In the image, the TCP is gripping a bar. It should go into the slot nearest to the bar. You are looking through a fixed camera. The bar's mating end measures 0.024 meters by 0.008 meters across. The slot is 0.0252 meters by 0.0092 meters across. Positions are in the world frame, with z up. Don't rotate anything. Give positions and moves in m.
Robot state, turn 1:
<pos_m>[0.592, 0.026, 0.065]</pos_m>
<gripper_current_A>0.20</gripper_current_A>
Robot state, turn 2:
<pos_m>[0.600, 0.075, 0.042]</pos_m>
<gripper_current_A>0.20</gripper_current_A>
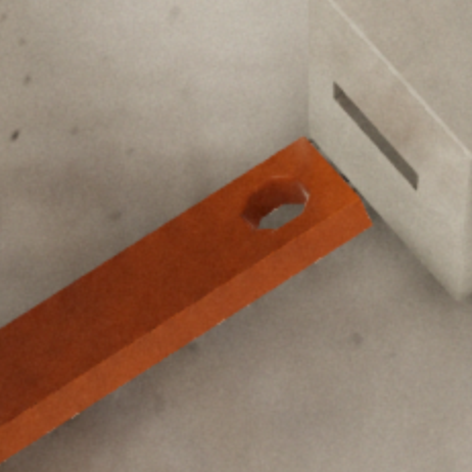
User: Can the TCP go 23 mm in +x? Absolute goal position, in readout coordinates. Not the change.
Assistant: [0.623, 0.075, 0.042]

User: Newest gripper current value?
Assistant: 0.20 A
